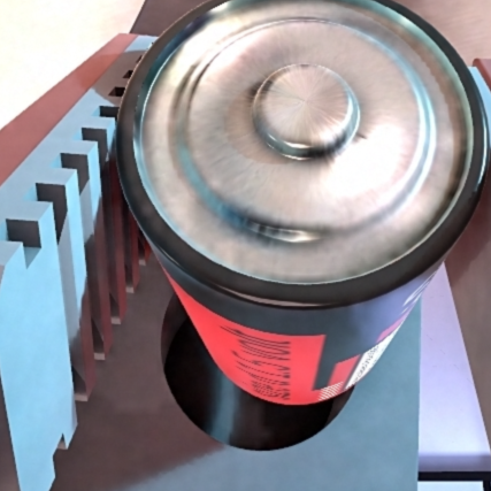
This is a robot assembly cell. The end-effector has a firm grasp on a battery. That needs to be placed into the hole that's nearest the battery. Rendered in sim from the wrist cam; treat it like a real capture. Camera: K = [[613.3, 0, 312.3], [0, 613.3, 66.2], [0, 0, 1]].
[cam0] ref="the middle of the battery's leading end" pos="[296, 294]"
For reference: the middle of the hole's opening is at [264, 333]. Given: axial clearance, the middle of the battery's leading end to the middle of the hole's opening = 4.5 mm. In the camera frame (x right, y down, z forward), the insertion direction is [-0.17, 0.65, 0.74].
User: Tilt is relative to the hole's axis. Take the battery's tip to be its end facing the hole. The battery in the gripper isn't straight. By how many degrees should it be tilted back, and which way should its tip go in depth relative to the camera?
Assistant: 8°, tip toward the camera
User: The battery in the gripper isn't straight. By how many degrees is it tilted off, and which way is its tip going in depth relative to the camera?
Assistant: 8°, tip away from the camera
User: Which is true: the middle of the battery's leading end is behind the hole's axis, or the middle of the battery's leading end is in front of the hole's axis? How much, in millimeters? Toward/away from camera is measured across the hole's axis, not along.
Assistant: Behind, 6.0 mm
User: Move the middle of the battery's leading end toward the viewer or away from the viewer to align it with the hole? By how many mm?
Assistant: Toward, 6.0 mm
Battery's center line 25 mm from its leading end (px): [298, 242]
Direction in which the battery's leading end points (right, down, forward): [-0.03, 0.57, 0.82]
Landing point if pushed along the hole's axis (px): [292, 304]
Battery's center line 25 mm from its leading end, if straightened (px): [324, 223]
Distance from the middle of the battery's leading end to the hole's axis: 6.6 mm
